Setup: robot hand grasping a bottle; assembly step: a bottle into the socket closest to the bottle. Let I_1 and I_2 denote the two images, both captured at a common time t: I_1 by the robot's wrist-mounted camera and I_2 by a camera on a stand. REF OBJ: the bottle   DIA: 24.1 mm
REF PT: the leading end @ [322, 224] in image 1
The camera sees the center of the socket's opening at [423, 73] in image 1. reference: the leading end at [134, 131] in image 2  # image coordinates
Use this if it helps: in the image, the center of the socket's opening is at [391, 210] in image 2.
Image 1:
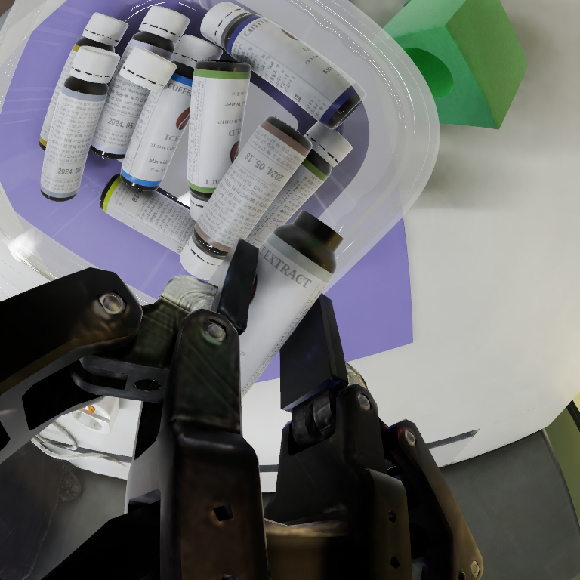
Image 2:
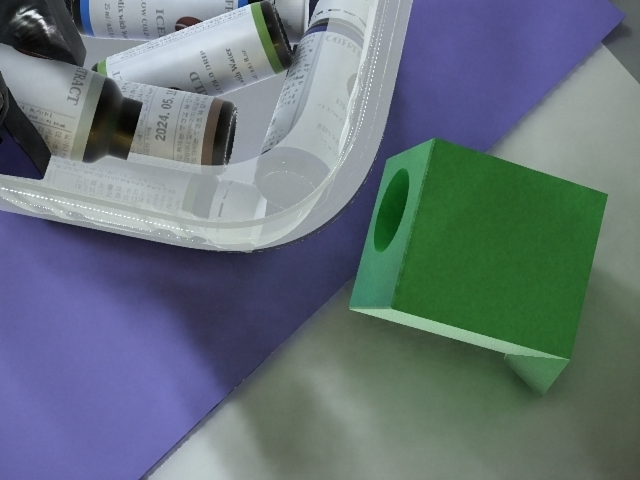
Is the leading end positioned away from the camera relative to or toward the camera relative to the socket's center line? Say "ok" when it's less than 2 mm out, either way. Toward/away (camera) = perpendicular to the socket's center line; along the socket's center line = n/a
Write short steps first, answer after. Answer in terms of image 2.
Image 2: leading end at [134, 131], socket at [391, 210]
Image 1: leading end at [322, 224], socket at [423, 73]
Let g be the gap along the axis, d the offset away from image 2's camera, and s the offset downward in image 2
s ≈ 0.0 mm
In image 2 it looks 70.4 mm out along the axis: 0.96 g + 0.28 d = 70.4
In image 1 it looks 2.3 mm across the axis (right is positive): -0.68 d + 0.73 s = 2.3
Solving: g = 74.3 mm, d = -3.4 mm
Answer: toward
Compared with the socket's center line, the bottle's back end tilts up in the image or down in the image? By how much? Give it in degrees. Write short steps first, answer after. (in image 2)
Leading end at [134, 131]
20 mm back along its center line: [59, 109]
If it were straight, that would be at [59, 108]
The difference has a component of 1.1 px down in the image
At about 3.87 px/mm, that's 1.1 / 3.87 = 0.3 mm
Its back end leans asin(0.3 / 20) = 1° that way, so its leading end points up in the image
Answer: down, 1°
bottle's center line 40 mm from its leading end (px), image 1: [252, 325]
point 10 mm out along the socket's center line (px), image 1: [412, 87]
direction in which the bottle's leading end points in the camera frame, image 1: [0.57, -0.80, -0.17]
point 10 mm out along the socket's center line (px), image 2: [358, 200]
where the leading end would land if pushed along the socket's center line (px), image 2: [394, 211]
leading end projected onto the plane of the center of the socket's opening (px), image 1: [431, 73]
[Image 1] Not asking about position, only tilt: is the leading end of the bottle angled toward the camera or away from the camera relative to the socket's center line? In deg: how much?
toward, 1°
